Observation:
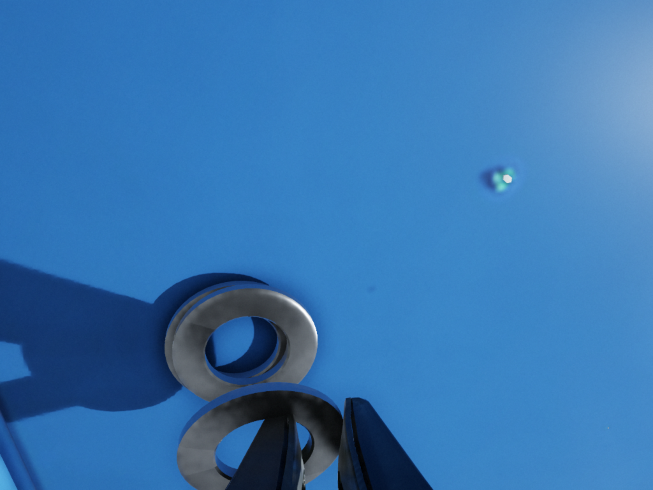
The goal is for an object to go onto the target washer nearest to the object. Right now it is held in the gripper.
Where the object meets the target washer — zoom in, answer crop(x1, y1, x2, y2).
crop(110, 180, 420, 490)
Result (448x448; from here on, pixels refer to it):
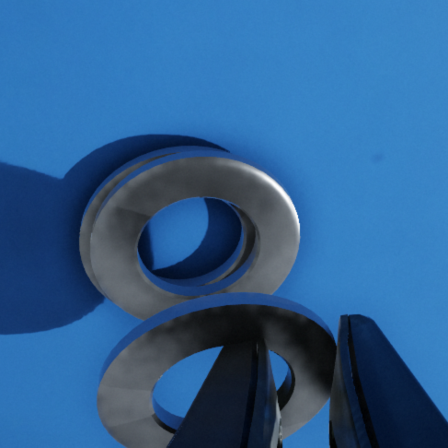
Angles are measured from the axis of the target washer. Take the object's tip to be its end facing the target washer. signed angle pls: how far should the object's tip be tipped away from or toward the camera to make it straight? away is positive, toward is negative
+7°
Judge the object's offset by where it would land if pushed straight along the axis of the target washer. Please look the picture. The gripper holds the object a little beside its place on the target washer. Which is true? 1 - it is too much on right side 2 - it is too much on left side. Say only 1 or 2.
1
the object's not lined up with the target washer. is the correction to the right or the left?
to the left
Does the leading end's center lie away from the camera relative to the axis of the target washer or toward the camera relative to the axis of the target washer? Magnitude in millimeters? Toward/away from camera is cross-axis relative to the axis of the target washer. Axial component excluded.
5.9 mm away
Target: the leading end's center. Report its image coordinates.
[220, 375]
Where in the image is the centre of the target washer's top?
[198, 249]
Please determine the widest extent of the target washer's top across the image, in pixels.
212
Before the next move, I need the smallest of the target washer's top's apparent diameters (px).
168
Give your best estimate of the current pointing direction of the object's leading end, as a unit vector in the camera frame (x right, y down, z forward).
[-0.22, -0.54, 0.81]
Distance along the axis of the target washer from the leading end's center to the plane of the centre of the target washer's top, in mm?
18.2 mm
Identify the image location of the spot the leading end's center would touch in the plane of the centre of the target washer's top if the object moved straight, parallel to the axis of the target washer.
[207, 281]
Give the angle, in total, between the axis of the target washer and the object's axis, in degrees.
7
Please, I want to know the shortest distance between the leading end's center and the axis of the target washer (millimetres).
6.0
